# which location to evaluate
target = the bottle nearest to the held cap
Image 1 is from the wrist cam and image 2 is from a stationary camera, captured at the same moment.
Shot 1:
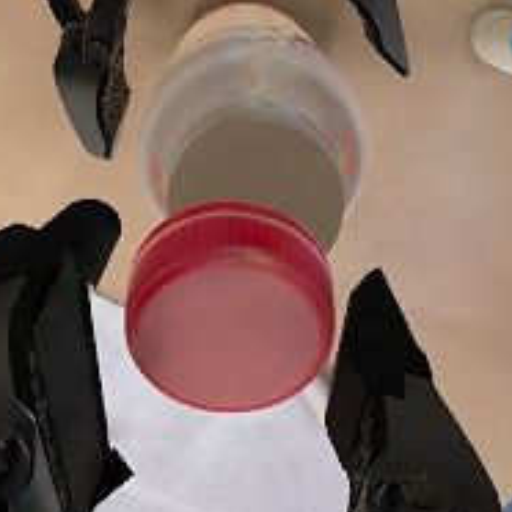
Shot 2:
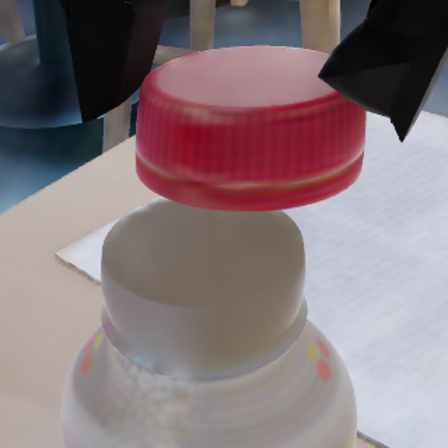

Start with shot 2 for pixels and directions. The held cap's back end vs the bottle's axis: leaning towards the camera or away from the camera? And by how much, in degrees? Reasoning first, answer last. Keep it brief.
If it were straight, the held cap would be seen about 59° from end-on
It's seen about 68° from end-on
Its back end leans 68 - 59 = 9° away from the camera, so its leading end points towards the camera
So: Away, 9 degrees
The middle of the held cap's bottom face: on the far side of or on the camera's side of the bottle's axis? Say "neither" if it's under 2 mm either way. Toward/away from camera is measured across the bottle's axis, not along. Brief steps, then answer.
Shot 2: leading end at (245, 166), bottle at (200, 244)
Shot 1: leading end at (230, 288), bottle at (256, 208)
Let g be the gap along the axis, d the offset away from shot 2's camera, and s the offset to the right in shot 2
s ≈ 8.4 mm
In shot 2 it looks 14.2 mm out along the axis: 0.82 g + 0.57 d - 0.01 s = 14.2
In shot 1 it looks 15.7 mm out along the axis: 0.35 g + 0.93 d + 0.14 s = 15.7
Solving: g = 8.9 mm, d = 12.3 mm
So: Far side
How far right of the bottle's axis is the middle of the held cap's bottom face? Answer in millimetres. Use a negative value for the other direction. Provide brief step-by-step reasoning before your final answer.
Leading end at (245, 166), bottle at (200, 244)
Gap along the axis ≈ 8.9 mm
Pushed straight on, it lands at (245, 206)
Its miss has a component of 45.1 px right
Scale that way ≈ 5.36 px/mm
Offset = 45.1 / 5.36 = 8.4 mm
So: +8.4
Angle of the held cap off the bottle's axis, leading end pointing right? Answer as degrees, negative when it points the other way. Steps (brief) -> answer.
Leading end at (245, 166)
10 mm back along its center line: (248, 115)
If it were straight, that would be at (246, 119)
The difference has a component of 2.3 px right
At about 5.64 px/mm, that's 2.3 / 5.64 = 0.4 mm
Its back end leans asin(0.4 / 10) = 2° that way, so its leading end points left
So: -2
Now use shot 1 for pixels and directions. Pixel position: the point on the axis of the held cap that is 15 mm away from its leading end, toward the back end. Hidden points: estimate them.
(229, 334)
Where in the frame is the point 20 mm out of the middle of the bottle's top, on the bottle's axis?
(259, 246)
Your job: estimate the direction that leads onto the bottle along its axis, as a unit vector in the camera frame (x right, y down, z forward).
[0.01, -0.41, 0.91]
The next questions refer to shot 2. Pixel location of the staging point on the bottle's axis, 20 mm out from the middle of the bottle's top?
(198, 150)
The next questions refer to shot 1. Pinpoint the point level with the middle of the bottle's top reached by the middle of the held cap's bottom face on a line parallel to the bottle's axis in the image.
(230, 269)
